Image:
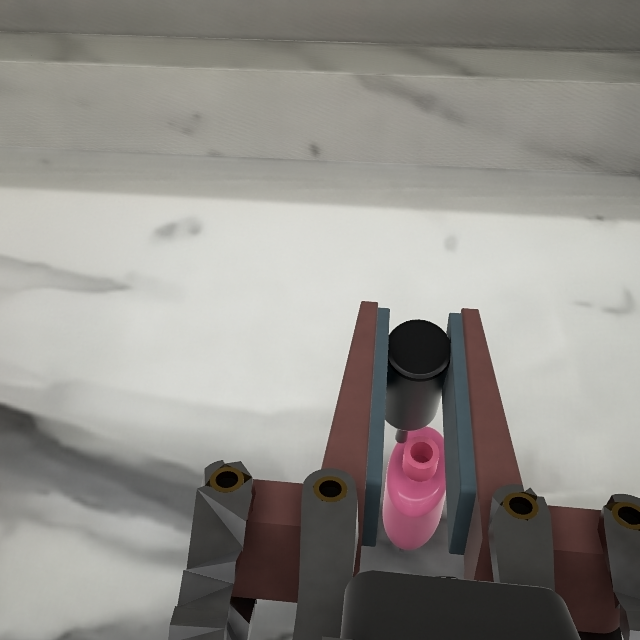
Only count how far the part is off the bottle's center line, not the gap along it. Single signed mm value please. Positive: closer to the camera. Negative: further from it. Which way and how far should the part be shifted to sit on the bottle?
4
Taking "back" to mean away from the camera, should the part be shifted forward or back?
forward
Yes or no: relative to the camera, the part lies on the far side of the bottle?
Yes
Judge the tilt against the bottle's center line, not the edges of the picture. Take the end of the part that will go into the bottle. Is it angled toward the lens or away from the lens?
Away from the lens
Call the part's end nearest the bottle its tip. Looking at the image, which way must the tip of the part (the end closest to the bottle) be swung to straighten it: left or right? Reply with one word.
right
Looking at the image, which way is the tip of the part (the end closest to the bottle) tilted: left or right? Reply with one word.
left
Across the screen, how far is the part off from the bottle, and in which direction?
7 mm to the left
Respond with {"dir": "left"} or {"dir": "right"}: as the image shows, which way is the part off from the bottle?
{"dir": "left"}
